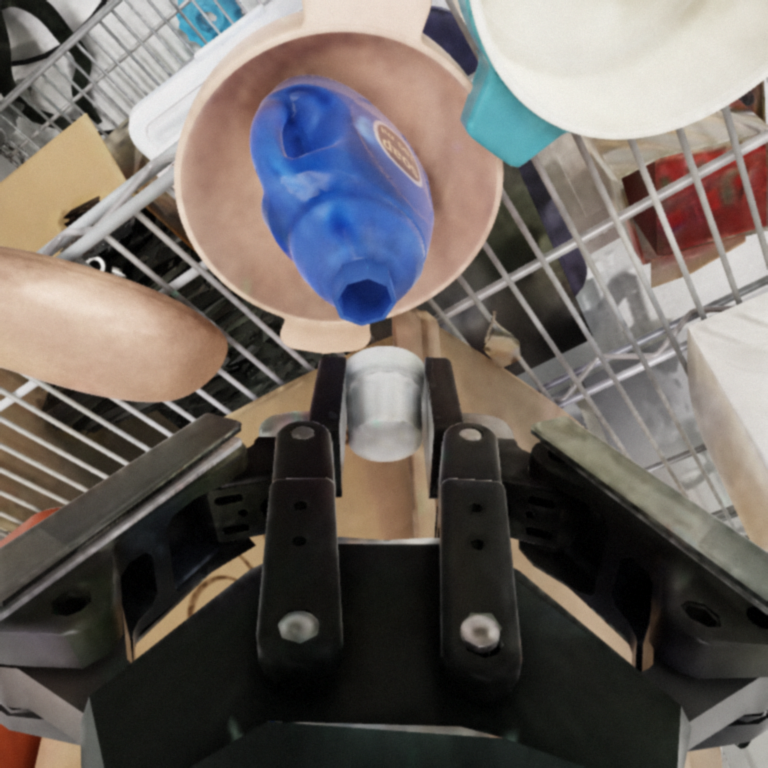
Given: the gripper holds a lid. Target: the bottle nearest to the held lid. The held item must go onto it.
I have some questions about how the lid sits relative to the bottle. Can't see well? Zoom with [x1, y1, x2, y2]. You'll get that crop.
[220, 200, 530, 510]
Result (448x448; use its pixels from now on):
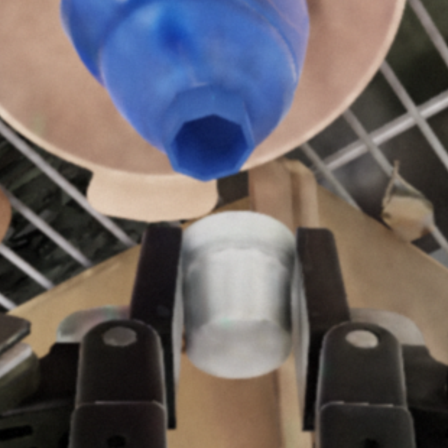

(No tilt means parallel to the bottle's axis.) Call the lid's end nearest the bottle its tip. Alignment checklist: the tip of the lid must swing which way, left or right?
left
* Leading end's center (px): [235, 252]
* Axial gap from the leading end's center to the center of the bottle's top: 27.8 mm
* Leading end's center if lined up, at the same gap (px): [221, 236]

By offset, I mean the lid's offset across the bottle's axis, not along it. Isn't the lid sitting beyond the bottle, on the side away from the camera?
Yes

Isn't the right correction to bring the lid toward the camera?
Yes

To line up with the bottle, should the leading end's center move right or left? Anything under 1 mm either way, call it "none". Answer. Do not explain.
Left

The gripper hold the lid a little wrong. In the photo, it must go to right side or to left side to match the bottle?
Left side
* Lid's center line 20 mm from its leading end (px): [238, 336]
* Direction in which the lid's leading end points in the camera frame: [-0.04, -0.78, 0.63]
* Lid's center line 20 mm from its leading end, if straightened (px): [246, 329]

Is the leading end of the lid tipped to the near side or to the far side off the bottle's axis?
Near side

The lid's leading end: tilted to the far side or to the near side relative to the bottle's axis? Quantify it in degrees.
Near side, 5 degrees
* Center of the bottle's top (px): [209, 146]
